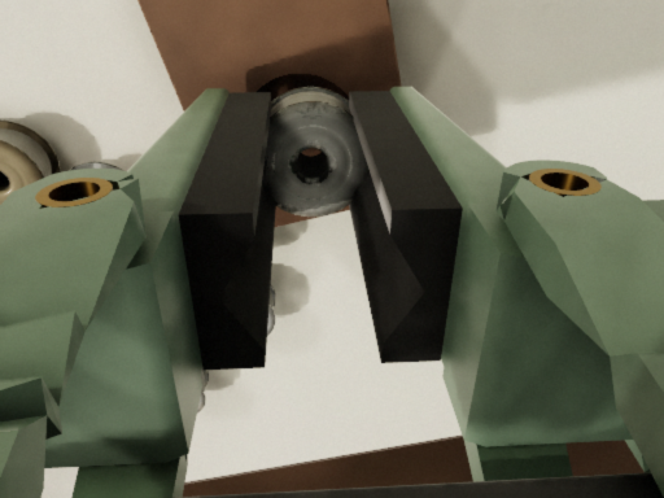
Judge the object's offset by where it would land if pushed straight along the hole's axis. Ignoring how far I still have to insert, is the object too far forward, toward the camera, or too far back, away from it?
It's too far forward.

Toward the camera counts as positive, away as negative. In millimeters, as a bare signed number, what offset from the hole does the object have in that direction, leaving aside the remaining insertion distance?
0.7

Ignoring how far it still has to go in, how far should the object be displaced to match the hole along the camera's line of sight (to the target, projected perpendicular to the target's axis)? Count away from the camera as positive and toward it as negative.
+0.7 mm

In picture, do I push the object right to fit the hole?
No

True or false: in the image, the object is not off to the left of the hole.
True

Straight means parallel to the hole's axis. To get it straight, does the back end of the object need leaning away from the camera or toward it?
Away from the camera

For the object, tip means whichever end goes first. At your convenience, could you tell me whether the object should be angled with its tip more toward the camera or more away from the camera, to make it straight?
Toward

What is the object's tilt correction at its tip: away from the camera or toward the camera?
The tip needs 5° toward the camera.
